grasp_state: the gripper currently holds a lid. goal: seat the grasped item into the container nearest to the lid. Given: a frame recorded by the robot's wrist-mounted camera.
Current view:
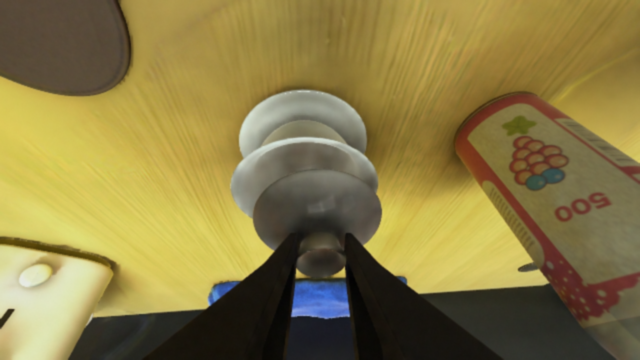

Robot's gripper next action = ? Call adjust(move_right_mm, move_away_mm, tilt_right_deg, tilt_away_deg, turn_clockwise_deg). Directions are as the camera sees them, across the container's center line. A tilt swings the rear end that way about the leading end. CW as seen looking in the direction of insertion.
adjust(-6.3, -5.9, 1, 12, 0)

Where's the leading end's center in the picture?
[318, 220]

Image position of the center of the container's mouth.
[306, 195]

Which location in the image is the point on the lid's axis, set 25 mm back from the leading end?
[320, 257]

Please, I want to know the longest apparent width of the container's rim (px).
137 px

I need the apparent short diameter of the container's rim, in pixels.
86 px

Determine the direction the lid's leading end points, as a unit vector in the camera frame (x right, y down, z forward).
[-0.06, -0.59, 0.80]

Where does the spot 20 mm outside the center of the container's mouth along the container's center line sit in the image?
[307, 224]

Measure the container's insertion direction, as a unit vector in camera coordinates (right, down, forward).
[-0.08, -0.74, 0.67]

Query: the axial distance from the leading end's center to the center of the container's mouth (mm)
14.5 mm

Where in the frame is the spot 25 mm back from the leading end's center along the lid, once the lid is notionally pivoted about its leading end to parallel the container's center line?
[321, 262]

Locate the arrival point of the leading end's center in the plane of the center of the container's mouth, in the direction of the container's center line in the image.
[316, 200]

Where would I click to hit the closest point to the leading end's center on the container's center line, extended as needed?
[306, 215]
